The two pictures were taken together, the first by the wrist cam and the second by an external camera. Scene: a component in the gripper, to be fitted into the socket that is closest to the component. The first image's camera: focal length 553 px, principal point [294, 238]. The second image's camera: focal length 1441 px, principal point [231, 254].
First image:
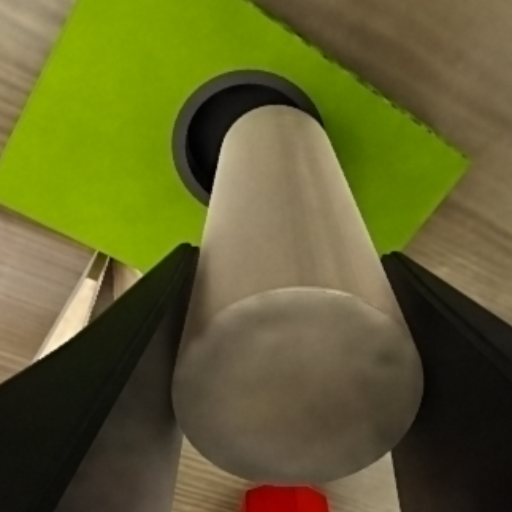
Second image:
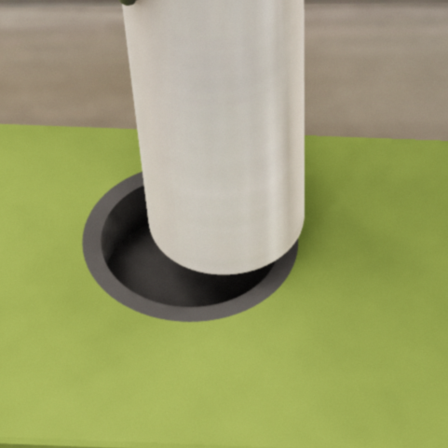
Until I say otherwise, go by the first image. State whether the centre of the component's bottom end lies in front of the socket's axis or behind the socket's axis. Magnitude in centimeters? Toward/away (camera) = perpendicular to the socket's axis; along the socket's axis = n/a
Behind, 0.32 cm
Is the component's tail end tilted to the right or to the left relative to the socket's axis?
Left
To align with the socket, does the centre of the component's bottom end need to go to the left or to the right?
Left
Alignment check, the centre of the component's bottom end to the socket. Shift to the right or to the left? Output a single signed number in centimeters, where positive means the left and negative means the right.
0.61
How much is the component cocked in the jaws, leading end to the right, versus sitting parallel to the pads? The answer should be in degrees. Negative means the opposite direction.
0
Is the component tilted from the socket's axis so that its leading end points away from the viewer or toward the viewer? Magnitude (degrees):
Away, 2°
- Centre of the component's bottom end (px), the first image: [276, 161]
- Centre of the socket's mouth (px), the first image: [250, 148]
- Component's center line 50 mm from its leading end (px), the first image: [284, 247]
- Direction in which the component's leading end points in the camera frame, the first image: [-0.06, -0.43, 0.90]
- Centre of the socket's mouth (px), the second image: [190, 238]
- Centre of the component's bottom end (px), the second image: [226, 216]
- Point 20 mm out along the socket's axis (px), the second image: [190, 161]
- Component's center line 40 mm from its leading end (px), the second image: [216, 51]
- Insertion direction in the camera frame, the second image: [-0.02, 0.67, 0.74]
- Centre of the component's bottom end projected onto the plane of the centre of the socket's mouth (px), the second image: [226, 232]
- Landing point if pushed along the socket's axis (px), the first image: [275, 155]
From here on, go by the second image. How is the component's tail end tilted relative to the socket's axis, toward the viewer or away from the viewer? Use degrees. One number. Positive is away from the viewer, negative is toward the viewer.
-1
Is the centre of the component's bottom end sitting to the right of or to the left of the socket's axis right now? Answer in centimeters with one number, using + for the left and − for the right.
-0.67
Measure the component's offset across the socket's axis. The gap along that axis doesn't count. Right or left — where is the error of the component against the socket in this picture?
Right
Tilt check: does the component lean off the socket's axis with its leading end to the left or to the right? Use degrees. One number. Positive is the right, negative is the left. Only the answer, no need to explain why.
3
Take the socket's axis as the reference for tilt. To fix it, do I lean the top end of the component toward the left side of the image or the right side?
Right side
